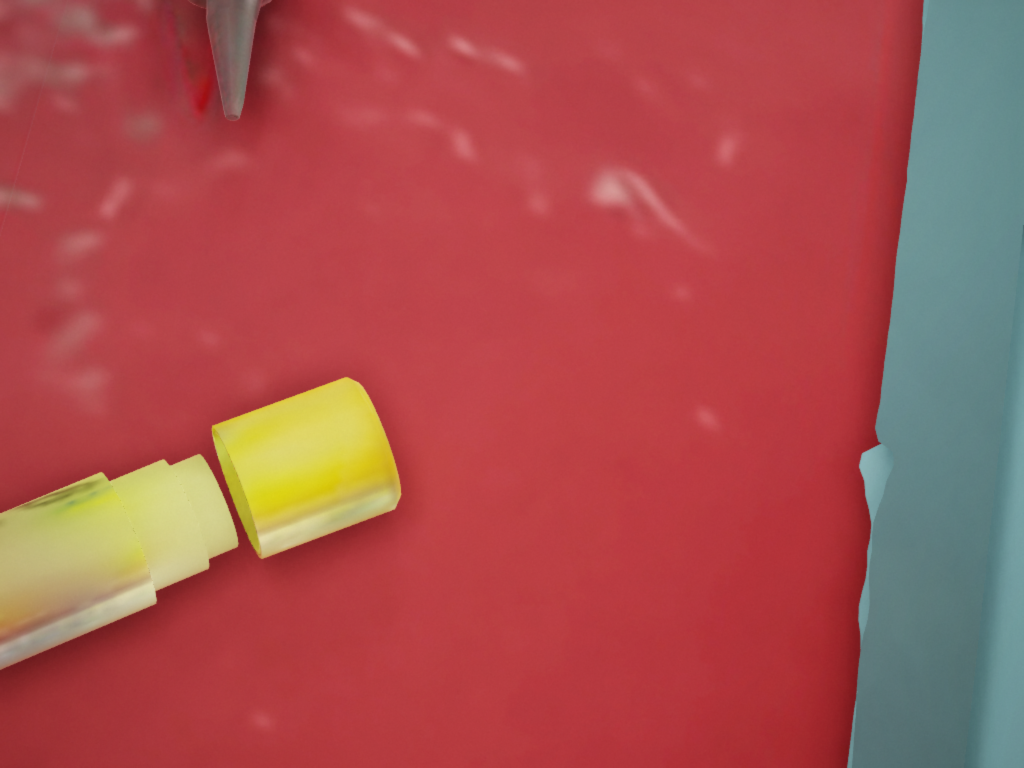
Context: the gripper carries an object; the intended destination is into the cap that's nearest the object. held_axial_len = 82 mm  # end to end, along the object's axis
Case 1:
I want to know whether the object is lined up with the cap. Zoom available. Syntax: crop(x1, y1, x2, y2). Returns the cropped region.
crop(0, 320, 420, 740)
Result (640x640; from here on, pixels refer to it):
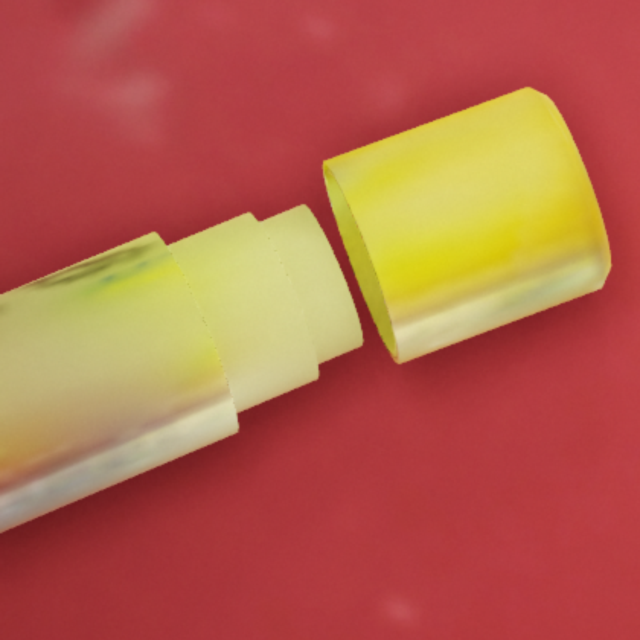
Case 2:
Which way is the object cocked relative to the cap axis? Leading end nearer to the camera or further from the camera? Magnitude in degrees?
further, 2°
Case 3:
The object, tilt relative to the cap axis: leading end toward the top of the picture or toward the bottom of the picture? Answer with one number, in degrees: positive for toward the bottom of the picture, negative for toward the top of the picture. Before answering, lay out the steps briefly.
Leading end at (332, 275)
30 mm back along its center line: (82, 379)
If it were straight, that would be at (77, 369)
The difference has a component of 11.2 px toward the bottom of the picture
At about 9.05 px/mm, that's 11.2 / 9.05 = 1.2 mm
Its rear end leans asin(1.2 / 30) = 2° that way, so its leading end points toward the top of the picture
Answer: -2
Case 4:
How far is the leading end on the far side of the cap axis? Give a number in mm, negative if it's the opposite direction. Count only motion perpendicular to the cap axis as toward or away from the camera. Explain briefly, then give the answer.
Leading end at (332, 275), cap at (361, 262)
Gap along the axis ≈ 3.3 mm
Pushed straight in, it lands at (359, 264)
Its miss has a component of 2.0 px further from the camera
Scale that way ≈ 0.87 px/mm
Offset = 2.0 / 0.87 = 2.3 mm
Answer: 2.3
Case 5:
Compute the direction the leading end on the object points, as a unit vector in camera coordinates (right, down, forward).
[0.90, -0.37, 0.23]
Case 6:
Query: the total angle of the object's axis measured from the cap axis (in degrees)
3°
